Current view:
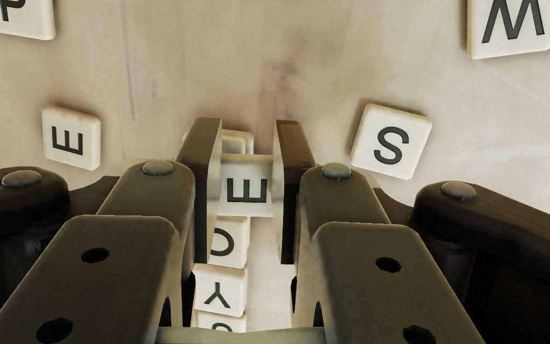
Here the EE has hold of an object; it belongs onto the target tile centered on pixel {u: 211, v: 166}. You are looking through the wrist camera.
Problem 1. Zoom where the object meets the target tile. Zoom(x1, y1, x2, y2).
zoom(160, 100, 380, 320)
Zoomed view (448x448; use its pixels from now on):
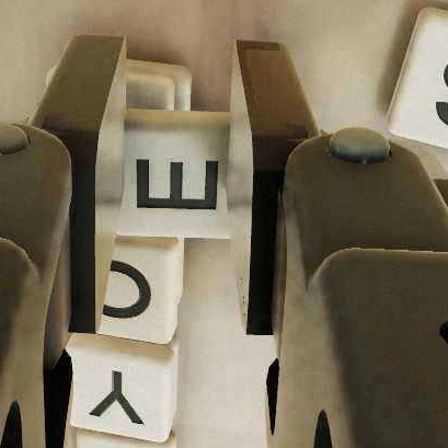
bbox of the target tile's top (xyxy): [42, 69, 168, 200]

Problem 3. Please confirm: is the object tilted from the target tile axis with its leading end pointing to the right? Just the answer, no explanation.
no

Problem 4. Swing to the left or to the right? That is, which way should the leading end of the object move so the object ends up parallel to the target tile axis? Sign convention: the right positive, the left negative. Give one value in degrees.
12
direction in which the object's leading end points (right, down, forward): [-0.02, -0.51, 0.86]

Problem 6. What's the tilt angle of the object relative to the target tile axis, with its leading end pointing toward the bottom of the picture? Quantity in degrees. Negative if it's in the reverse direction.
-6

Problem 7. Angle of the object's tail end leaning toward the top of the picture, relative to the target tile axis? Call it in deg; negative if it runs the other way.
-6
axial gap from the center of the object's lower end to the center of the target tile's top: 6 mm

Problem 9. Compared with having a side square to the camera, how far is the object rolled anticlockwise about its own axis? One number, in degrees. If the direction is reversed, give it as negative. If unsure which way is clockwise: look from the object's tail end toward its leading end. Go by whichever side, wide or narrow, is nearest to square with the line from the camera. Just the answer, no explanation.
2

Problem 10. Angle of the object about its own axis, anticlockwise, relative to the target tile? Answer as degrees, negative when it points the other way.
0
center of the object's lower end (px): [179, 168]

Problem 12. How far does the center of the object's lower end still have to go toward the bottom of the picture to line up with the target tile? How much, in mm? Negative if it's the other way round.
-1

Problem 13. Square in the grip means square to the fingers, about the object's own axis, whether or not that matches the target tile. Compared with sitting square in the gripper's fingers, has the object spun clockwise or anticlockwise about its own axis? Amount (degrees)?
1° anticlockwise
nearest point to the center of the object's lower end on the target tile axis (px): [92, 152]
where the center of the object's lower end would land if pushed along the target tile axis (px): [188, 151]
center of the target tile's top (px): [105, 136]
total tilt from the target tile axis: 13°
